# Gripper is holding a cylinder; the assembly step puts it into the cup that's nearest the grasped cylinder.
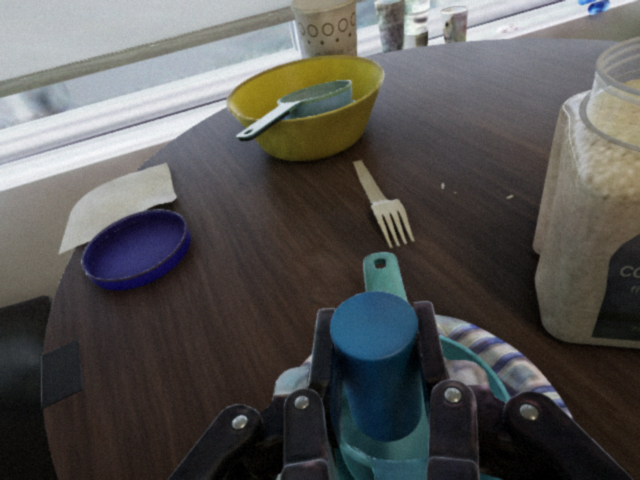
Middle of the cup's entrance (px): (408,411)
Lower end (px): (386,407)
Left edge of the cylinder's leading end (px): (351,409)
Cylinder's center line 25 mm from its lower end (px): (381,376)
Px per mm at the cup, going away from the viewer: 2.1
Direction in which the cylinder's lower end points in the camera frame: [0.17, 0.75, 0.64]
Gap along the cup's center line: 7 mm
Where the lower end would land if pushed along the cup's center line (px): (387,416)

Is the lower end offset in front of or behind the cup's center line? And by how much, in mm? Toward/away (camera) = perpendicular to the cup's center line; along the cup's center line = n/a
2 mm in front

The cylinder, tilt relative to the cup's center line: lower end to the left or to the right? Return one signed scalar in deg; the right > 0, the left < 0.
0

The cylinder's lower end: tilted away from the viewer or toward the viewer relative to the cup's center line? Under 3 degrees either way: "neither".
neither
